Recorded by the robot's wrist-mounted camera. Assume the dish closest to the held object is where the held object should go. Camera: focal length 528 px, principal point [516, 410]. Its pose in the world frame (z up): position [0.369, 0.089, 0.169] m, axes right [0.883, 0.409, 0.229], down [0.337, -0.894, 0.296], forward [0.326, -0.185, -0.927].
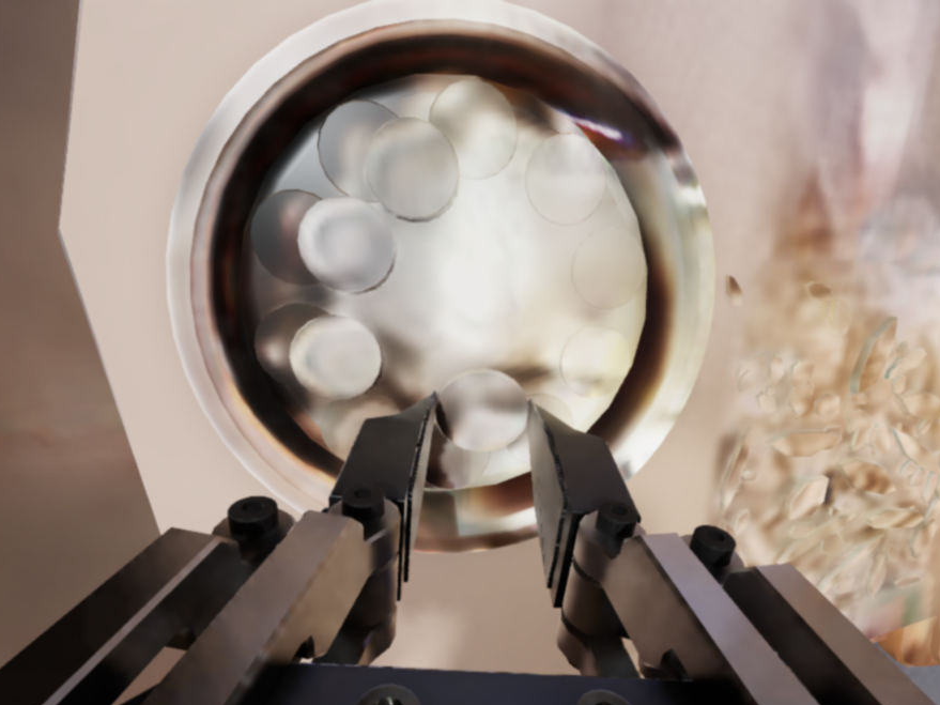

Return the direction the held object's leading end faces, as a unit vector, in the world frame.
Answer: [0.06, 0.29, -0.96]
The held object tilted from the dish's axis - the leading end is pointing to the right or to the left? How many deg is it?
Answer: Right, 10°
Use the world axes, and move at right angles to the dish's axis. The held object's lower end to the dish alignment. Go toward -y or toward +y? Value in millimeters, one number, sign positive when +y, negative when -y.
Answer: 21
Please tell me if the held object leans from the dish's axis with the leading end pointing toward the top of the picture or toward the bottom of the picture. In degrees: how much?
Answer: Up, 13°
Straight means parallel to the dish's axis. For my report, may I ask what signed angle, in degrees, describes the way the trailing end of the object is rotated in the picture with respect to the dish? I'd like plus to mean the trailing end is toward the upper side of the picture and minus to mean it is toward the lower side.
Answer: -13°
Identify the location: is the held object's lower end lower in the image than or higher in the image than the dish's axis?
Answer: Lower
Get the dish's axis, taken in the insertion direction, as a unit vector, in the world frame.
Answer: [0.00, 0.00, -1.00]
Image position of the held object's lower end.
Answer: [482, 409]
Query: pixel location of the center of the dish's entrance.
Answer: [472, 316]
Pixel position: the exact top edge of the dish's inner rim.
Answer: [465, 19]
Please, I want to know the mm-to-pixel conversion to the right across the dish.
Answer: 3.6
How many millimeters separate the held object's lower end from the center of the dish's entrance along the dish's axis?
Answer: Can't tell exactly when looking along the axis: roughly 1 to 17 mm. A side view would settle it.
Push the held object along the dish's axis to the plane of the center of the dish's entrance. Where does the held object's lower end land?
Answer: [474, 396]
